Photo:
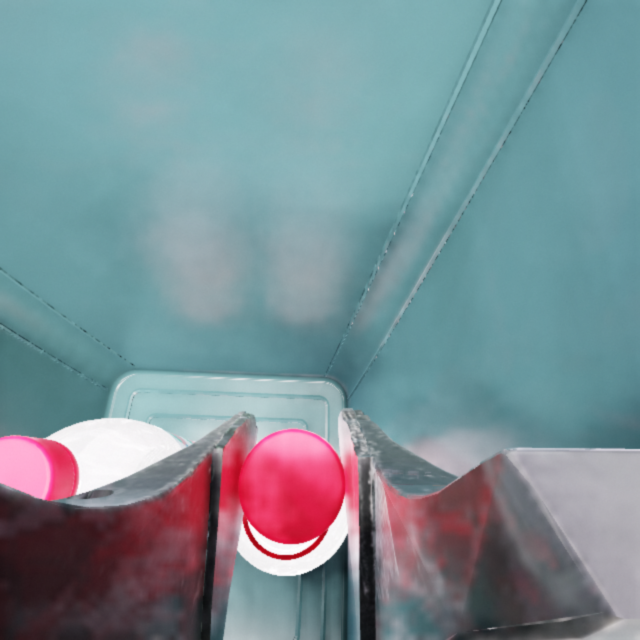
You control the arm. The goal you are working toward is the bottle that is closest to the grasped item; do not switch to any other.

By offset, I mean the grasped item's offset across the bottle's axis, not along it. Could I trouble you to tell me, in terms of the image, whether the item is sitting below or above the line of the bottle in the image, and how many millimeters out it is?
Above, 8.7 mm
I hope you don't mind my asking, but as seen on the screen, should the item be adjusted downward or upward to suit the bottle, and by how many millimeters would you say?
Downward, 8.7 mm
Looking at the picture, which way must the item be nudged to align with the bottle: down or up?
Down
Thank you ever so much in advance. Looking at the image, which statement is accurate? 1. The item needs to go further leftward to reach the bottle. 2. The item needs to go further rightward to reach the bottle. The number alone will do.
1
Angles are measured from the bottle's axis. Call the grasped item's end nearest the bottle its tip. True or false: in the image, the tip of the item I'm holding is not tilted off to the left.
True
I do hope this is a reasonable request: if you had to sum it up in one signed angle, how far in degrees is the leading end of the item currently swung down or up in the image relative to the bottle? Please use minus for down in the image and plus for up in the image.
+4°
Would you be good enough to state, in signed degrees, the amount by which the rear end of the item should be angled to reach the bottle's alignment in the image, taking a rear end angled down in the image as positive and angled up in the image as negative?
-4°
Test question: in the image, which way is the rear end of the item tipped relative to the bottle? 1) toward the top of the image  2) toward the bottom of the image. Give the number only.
2
